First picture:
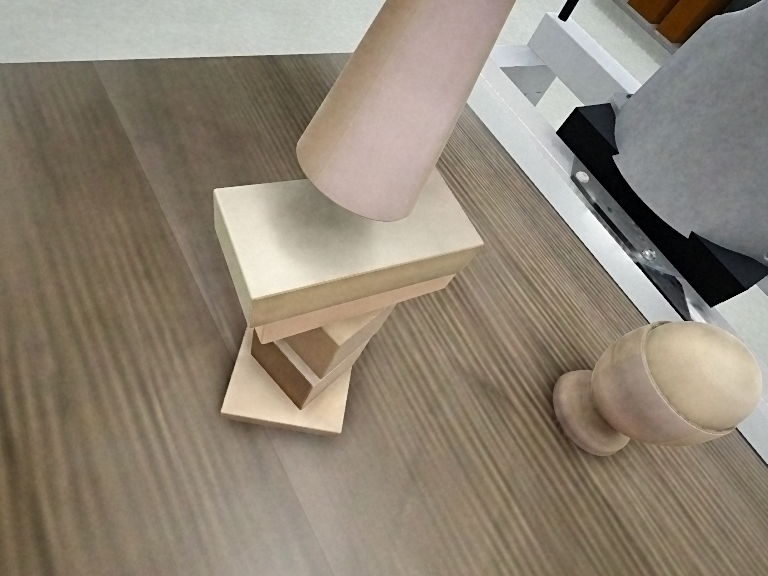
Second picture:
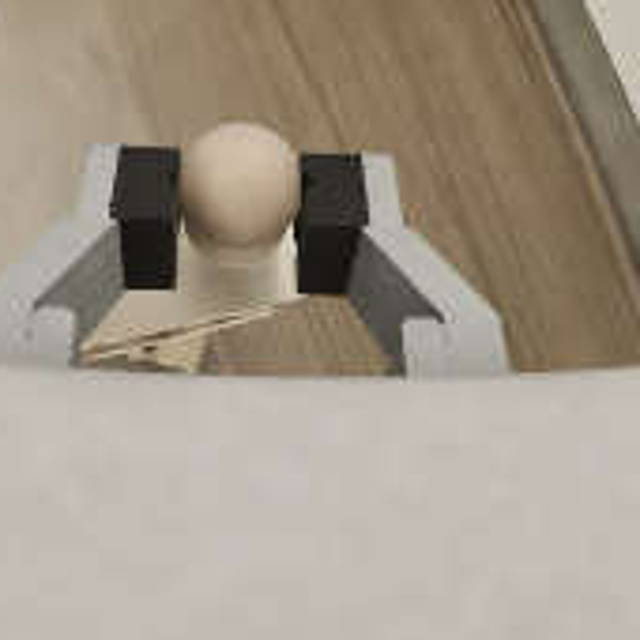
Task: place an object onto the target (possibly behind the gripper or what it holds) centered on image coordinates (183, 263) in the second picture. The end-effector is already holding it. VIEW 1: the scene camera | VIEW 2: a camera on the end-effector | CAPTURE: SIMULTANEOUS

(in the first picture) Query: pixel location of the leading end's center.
[356, 179]
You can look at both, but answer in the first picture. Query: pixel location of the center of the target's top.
[361, 218]
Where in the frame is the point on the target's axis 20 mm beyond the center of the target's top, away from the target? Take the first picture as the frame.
[387, 154]
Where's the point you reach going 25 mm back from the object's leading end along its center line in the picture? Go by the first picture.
[419, 40]
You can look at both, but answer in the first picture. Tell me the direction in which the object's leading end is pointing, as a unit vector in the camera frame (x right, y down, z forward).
[-0.41, 0.62, 0.67]
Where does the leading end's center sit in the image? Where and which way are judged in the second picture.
[234, 214]
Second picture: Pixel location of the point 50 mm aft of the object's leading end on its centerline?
[257, 194]
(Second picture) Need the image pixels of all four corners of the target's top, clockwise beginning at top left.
[46, 229], [285, 183], [315, 293], [72, 348]
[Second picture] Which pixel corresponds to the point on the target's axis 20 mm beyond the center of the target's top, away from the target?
[198, 249]
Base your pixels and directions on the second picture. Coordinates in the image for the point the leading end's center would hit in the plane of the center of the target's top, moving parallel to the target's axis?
[215, 232]
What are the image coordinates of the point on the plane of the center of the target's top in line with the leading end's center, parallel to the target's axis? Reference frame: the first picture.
[333, 244]
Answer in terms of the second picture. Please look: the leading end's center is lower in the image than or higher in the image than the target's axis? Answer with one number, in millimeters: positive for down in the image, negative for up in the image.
-8
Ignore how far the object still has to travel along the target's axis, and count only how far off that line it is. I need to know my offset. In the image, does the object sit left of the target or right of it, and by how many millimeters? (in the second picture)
Right of it, 8 mm
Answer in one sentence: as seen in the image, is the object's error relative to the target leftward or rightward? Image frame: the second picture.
Its error is rightward.
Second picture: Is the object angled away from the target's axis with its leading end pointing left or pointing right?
Right
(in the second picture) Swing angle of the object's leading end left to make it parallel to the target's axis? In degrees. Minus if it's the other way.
+9
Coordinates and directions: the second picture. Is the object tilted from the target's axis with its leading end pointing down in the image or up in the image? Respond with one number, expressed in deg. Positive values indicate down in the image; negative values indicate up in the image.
-9
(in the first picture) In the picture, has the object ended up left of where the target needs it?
Yes
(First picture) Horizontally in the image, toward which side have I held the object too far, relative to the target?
The left.
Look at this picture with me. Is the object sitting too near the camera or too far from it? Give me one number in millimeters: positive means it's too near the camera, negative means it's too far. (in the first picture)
+11 mm
